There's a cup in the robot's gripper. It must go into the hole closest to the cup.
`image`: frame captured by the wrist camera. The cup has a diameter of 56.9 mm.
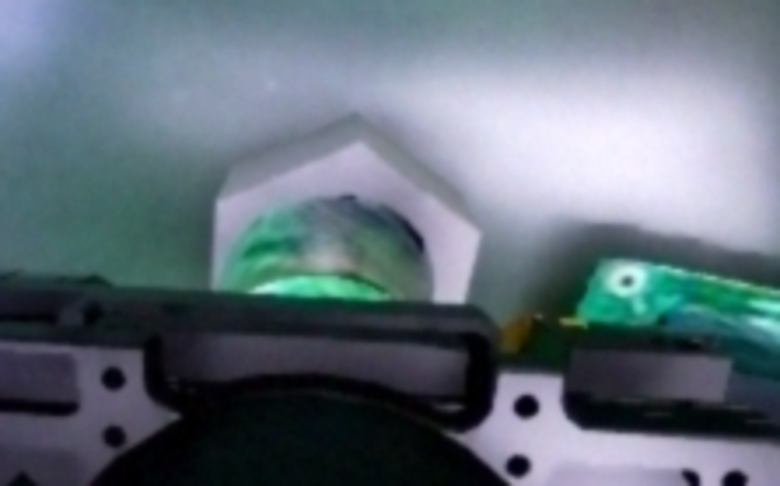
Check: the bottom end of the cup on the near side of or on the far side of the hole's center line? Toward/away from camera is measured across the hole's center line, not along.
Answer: near side
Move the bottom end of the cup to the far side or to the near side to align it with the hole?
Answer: far side
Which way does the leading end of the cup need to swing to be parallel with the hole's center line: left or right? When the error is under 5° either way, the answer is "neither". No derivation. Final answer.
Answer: neither
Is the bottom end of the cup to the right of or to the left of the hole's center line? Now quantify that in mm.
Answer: 4 mm left
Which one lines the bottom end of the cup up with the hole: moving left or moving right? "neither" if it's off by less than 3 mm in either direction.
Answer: right
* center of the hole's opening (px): (337,288)
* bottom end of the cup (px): (323,296)
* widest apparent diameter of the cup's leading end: 209 px
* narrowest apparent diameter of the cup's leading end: 189 px
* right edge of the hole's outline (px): (434,287)
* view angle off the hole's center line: 23°
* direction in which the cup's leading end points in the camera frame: [0.11, -0.48, 0.87]
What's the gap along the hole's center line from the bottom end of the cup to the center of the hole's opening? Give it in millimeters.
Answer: Can't tell exactly at this size: probably 22 to 46 mm. A closer look would settle it.
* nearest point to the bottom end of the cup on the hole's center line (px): (337,324)
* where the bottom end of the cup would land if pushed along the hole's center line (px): (324,262)
